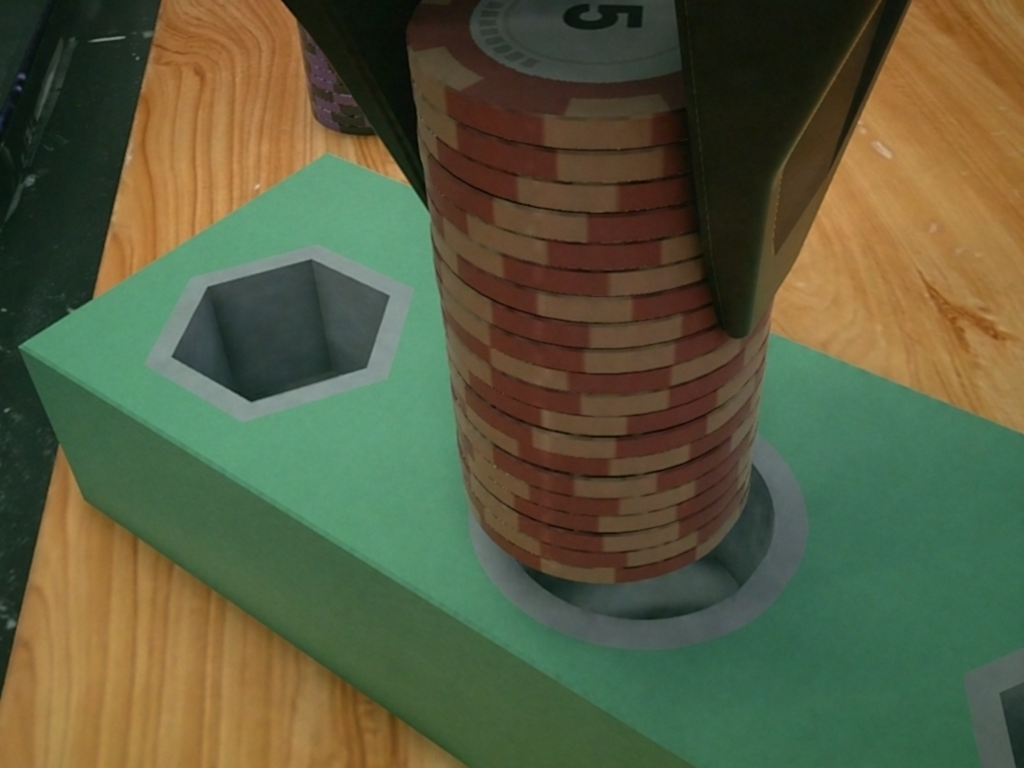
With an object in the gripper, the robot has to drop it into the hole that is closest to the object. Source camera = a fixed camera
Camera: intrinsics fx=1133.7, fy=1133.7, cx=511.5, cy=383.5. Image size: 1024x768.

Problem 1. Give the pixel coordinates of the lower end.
(605, 469)

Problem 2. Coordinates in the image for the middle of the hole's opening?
(636, 506)

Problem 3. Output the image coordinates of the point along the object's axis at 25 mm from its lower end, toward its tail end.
(604, 332)

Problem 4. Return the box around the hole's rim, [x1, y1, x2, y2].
[501, 411, 774, 619]

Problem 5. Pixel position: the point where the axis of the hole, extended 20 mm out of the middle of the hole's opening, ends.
(642, 409)

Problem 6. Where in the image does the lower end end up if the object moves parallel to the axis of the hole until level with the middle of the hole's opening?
(603, 525)

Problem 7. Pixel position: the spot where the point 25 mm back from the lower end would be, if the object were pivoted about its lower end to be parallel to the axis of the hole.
(609, 330)

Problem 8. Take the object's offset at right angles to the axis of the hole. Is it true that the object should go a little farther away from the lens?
Yes

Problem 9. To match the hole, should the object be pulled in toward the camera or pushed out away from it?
Pushed out

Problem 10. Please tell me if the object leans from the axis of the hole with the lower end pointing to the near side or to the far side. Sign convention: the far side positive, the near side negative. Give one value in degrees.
1

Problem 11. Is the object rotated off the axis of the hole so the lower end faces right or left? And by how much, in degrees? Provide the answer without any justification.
1° right
